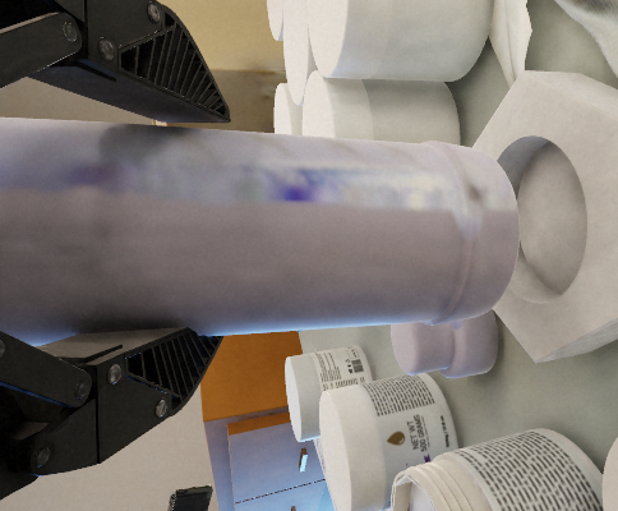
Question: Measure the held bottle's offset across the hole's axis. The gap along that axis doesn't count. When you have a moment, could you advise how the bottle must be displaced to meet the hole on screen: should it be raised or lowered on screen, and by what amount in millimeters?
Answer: Raised, 4 mm
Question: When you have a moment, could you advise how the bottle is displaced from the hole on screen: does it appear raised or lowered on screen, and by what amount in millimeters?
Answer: Lowered, 4 mm
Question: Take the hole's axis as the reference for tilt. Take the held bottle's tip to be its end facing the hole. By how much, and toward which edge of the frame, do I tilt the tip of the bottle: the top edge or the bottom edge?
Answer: 5° toward the top edge
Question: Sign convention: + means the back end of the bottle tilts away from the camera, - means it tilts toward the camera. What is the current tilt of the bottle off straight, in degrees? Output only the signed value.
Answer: -3
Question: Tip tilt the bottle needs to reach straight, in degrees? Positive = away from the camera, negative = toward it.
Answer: -3°
